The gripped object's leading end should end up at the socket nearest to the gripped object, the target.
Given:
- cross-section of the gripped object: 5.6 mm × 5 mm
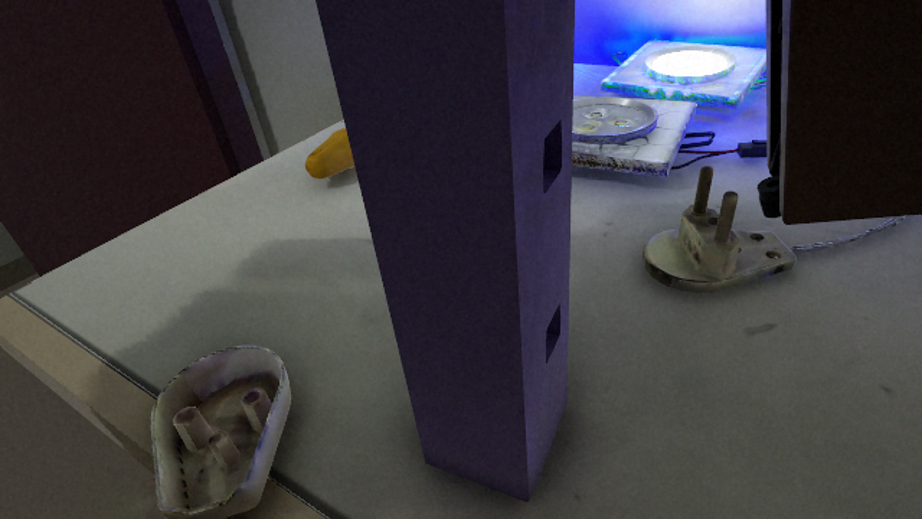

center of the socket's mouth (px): [553, 156]
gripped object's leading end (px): [759, 200]
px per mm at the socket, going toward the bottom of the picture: 5.5
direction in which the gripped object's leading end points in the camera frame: [-0.82, 0.24, 0.52]
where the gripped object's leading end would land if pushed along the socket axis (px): [556, 177]
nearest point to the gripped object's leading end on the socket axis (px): [766, 177]
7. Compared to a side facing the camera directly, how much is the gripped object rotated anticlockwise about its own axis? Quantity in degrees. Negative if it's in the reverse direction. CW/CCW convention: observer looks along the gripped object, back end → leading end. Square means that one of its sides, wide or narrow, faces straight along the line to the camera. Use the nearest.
32
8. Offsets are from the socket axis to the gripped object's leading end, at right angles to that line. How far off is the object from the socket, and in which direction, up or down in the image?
3.8 mm down
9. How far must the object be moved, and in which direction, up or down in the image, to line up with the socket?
3.8 mm up
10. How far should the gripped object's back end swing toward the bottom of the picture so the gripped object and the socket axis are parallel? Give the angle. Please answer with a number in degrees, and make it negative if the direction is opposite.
25
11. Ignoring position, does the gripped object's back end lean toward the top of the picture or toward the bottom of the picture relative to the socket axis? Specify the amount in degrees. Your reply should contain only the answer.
up, 25°
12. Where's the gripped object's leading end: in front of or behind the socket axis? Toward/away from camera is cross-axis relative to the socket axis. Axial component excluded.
behind
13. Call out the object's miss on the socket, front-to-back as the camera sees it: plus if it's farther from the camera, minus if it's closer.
+4.5 mm
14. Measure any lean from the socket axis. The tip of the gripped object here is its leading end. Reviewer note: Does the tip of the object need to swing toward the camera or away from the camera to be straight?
The tip needs to swing 5° toward the camera.
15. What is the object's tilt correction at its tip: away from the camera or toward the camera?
The tip needs 5° toward the camera.
